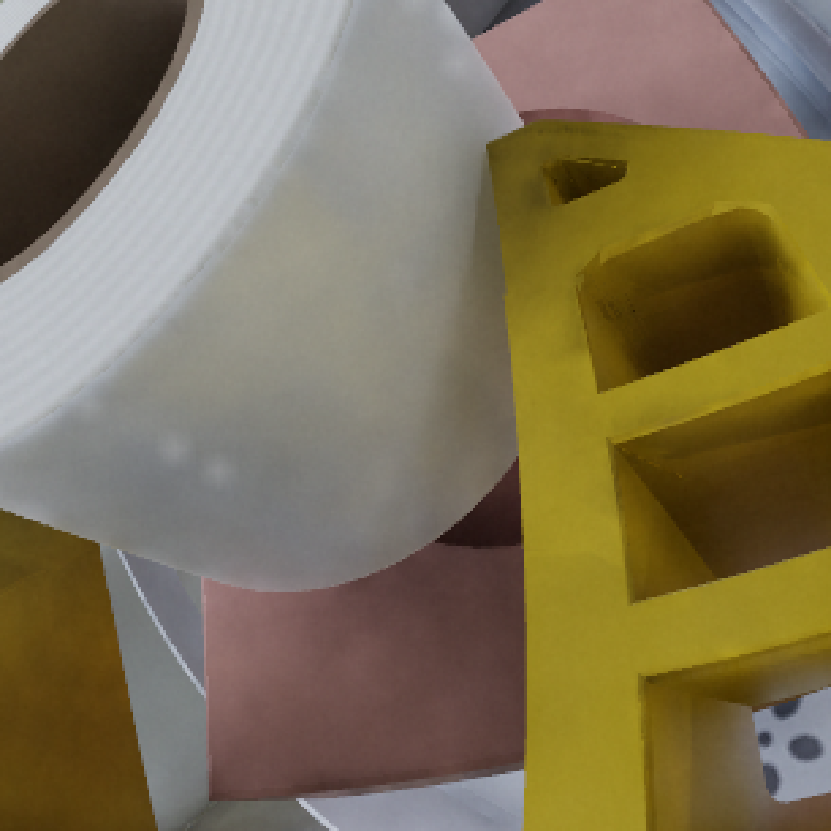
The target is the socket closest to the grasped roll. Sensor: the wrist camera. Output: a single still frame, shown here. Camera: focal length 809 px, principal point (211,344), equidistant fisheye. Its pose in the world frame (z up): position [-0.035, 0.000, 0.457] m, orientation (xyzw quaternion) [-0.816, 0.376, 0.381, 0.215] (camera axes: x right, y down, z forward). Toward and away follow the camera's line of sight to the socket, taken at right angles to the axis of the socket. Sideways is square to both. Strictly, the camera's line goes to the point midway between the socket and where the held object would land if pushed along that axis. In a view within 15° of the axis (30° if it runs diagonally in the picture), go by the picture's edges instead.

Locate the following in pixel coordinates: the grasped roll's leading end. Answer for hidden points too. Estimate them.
(312,317)
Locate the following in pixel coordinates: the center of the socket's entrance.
(502,302)
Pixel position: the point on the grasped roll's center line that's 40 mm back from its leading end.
(54,119)
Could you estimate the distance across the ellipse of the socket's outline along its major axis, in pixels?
480 px
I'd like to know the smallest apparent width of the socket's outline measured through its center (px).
398 px
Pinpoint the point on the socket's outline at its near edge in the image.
(673,462)
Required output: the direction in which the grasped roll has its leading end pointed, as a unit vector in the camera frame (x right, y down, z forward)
[0.63, 0.41, 0.66]
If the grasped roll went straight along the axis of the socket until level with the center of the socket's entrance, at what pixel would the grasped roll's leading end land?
(397,384)
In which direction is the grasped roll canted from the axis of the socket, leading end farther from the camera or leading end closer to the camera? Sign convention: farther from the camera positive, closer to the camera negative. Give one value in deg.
1
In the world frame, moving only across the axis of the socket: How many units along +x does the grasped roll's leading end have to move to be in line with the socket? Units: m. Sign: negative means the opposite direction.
0.017
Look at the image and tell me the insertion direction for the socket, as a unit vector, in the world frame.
[-0.35, -0.13, -0.93]
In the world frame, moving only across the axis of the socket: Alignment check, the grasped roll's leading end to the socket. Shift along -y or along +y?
-y
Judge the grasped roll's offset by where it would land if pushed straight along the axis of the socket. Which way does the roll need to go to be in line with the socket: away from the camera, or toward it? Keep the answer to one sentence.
It needs to go toward the camera.
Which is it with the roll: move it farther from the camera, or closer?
Move it closer to the camera, 3 mm.
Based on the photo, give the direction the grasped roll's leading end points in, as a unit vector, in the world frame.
[-0.35, -0.12, -0.93]
